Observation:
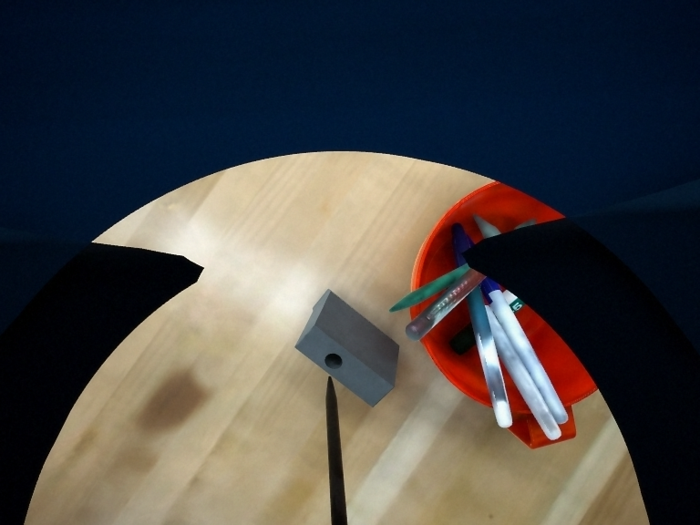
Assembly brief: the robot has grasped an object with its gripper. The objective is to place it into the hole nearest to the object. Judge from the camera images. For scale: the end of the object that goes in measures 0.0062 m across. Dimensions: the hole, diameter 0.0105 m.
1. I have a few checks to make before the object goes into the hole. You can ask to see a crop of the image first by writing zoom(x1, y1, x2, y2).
zoom(280, 340, 380, 440)
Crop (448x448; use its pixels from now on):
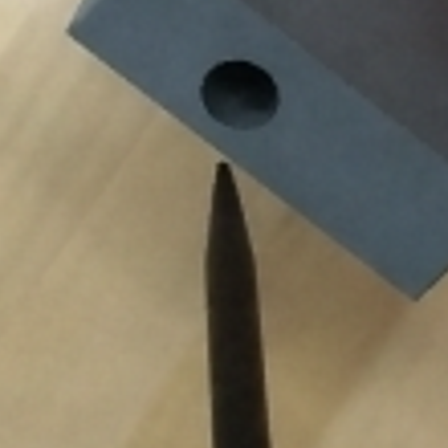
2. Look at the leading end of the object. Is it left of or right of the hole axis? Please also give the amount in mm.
0.9 mm right
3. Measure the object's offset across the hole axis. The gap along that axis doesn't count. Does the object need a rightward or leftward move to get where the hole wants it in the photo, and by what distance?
Leftward, 0.9 mm
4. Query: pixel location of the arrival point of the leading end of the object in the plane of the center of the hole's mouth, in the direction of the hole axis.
(241, 114)
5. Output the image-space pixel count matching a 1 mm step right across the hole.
7.6
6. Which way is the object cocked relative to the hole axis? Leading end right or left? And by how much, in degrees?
13° left
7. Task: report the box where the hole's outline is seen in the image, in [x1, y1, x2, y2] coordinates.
[200, 60, 279, 129]
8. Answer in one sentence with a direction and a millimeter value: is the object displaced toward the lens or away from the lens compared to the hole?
It is displaced 2.7 mm away from the lens.
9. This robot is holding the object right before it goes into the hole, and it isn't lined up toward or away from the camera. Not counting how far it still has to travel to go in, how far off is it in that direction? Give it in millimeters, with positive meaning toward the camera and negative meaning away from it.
-2.7 mm
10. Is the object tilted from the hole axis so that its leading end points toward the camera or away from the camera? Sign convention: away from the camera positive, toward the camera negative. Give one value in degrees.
4
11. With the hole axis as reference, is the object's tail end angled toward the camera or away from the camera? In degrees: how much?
4° toward
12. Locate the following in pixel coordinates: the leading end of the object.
(223, 166)
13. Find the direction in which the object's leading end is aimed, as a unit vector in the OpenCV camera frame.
[-0.08, -0.35, 0.93]
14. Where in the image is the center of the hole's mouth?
(240, 95)
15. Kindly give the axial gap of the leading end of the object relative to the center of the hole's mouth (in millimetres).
12.2
